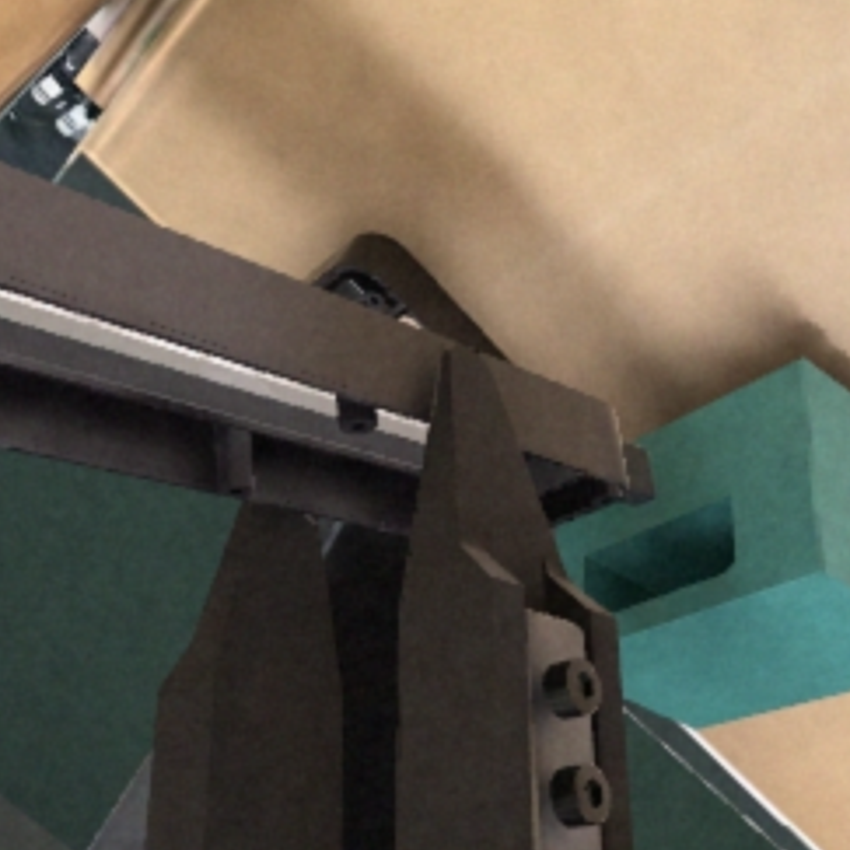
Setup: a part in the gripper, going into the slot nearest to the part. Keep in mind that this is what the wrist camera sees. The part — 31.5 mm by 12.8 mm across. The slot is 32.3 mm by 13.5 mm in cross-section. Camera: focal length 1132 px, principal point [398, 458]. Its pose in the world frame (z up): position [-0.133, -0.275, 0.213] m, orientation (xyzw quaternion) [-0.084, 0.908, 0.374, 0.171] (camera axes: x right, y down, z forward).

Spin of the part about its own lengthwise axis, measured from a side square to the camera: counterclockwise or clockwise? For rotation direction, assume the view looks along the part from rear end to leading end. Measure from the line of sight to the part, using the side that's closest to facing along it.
counterclockwise

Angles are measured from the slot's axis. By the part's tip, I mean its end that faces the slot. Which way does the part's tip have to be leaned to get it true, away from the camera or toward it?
Toward

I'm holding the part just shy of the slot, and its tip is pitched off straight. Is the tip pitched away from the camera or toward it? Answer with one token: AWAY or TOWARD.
AWAY

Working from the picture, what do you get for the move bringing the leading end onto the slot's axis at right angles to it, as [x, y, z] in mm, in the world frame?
[3.0, 4.0, 0.7]

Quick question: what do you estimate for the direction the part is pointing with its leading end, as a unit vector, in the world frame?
[-0.54, 0.60, -0.58]

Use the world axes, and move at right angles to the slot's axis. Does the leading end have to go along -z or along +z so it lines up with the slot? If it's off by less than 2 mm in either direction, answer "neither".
neither

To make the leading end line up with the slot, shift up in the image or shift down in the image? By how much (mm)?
3.8 mm down

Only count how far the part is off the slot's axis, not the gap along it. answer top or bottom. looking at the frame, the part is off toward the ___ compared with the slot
top

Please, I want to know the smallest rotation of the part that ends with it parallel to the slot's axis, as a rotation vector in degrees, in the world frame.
[9, 14, 6]

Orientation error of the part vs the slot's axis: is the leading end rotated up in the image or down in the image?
up

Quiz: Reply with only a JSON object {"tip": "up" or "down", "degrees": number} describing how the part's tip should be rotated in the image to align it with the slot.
{"tip": "down", "degrees": 8}

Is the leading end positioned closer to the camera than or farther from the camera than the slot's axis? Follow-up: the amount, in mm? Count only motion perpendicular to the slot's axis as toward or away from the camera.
3.3 mm closer

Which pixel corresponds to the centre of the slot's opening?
[654, 562]

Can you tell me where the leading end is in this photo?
[588, 498]

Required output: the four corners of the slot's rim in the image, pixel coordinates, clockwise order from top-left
[584, 555], [731, 494], [735, 569], [582, 624]

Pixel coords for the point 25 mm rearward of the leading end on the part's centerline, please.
[483, 468]

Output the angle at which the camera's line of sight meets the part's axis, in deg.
38

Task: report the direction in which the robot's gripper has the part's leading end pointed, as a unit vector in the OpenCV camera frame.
[0.71, 0.20, 0.68]

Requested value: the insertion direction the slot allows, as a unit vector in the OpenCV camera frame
[0.78, 0.41, 0.48]

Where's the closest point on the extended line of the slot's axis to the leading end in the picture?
[565, 513]
